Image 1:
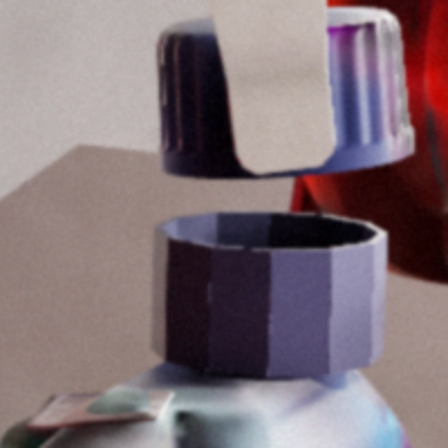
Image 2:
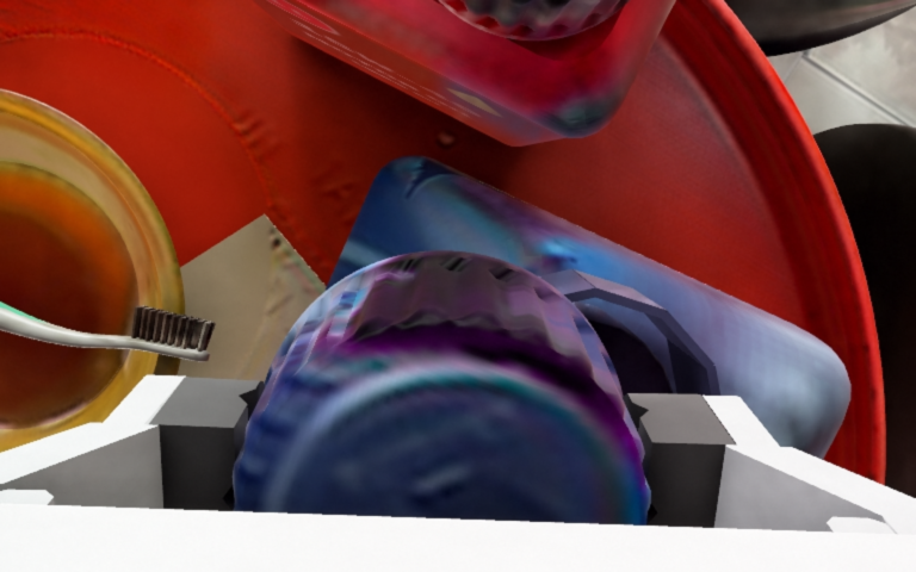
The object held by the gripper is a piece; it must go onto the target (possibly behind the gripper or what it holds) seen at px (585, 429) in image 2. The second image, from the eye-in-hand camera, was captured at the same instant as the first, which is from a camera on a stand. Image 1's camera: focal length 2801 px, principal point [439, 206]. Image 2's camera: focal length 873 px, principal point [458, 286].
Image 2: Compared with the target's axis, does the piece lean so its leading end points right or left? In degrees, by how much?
2° right
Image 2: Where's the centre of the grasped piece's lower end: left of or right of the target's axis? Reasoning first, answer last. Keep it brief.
Leading end at [442, 424], target at [585, 429]
Gap along the axis ≈ 10.2 mm
Pushed straight on, it lands at [442, 404]
Its miss has a component of 130.2 px left
Scale that way ≈ 6.74 px/mm
Offset = 130.2 / 6.74 = 19.3 mm
=> left
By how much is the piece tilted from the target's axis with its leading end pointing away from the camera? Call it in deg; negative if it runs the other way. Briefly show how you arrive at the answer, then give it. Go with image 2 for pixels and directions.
Leading end at [442, 424]
20 mm back along its center line: [441, 493]
If it were straight, that would be at [443, 477]
The difference has a component of 15.6 px farther from the camera
At about 8.42 px/mm, that's 15.6 / 8.42 = 1.9 mm
Its rear end leans asin(1.9 / 20) = 5° that way, so its leading end points closer to the camera
=> -5
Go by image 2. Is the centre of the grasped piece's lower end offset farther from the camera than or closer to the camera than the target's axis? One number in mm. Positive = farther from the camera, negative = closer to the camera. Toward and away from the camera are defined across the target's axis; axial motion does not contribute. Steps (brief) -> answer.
Image 2: leading end at [442, 424], target at [585, 429]
Image 1: leading end at [287, 158], target at [270, 230]
Let g be the gap along the axis, d the offset away from image 2's camera, and s the offset to the right in image 2
s ≈ -19.3 mm
In image 2 it looks -9.6 mm out along the axis: 0.34 g + 0.92 d + 0.2 s = -9.6
In image 1 it looks 13.7 mm out along the axis: 0.99 g - 0.06 d - 0.16 s = 13.7
Solving: g = 10.1 mm, d = -10.0 mm
=> -10.0
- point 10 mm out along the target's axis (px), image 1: [272, 176]
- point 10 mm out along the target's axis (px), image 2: [598, 451]
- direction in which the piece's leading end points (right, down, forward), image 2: [-0.01, -0.24, 0.97]
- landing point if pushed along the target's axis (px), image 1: [286, 211]
